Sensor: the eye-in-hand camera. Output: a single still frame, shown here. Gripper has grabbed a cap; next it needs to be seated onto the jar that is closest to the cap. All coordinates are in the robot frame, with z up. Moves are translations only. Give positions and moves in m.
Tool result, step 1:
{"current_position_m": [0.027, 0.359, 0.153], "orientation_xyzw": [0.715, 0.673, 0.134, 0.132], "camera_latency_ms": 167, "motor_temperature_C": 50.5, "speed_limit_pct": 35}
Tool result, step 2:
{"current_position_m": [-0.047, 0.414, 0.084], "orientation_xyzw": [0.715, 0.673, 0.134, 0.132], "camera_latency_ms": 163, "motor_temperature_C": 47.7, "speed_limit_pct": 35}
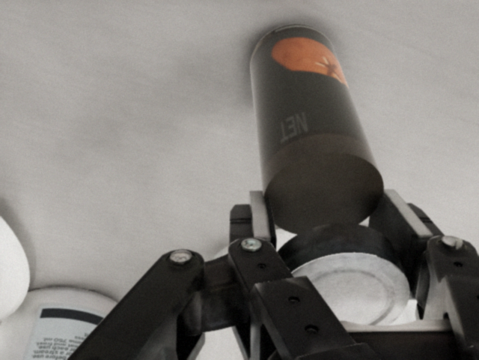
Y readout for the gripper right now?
0.414
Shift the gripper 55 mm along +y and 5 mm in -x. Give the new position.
[-0.052, 0.469, 0.084]
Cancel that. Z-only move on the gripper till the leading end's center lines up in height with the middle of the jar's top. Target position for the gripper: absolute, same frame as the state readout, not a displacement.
[-0.047, 0.414, 0.062]
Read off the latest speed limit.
35%
